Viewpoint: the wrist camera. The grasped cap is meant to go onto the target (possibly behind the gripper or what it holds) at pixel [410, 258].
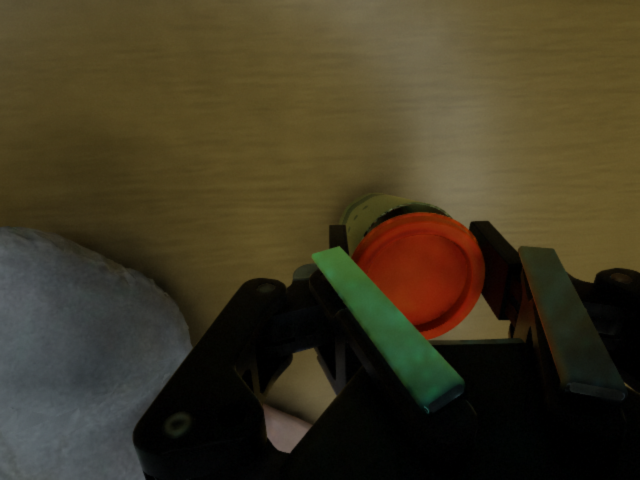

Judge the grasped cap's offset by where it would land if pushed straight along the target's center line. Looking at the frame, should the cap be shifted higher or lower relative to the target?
Higher

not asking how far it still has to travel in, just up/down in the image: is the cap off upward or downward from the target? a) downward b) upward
a

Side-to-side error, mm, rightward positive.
-1.4 mm

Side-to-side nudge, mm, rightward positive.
1.4 mm

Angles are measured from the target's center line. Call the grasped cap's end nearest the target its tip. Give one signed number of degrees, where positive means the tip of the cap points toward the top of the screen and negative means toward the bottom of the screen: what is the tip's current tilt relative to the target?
7

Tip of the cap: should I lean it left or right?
Left.
